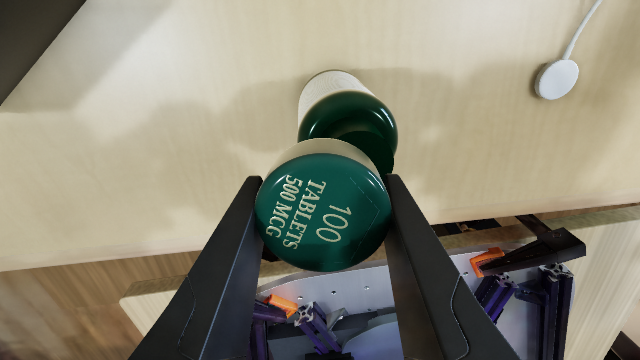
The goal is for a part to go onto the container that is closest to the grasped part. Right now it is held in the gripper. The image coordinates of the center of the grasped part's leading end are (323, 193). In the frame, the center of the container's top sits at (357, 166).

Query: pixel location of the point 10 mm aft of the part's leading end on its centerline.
(322, 207)
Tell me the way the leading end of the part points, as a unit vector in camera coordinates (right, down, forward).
[0.03, -0.41, 0.91]
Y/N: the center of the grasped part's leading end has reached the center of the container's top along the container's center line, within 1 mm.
no
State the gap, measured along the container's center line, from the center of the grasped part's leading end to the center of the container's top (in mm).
22.1
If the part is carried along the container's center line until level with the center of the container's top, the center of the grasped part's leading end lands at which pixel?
(319, 165)
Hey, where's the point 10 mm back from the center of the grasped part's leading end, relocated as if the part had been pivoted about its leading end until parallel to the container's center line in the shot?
(325, 209)
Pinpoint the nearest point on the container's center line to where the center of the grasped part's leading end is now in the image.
(368, 193)
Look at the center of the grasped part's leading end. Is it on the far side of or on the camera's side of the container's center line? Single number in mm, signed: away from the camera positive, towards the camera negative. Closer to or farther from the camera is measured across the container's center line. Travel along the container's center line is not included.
-5.0
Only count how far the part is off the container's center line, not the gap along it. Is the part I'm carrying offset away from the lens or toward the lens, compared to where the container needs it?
It's offset toward the lens.
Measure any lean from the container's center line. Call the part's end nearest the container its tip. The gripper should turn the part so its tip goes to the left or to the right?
So the tip goes to the left.
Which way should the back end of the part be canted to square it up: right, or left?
It should be canted right.
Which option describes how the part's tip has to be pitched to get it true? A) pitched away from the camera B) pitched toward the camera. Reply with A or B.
B
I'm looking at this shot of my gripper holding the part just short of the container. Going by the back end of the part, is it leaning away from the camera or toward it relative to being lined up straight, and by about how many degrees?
Toward the camera, 5.2°
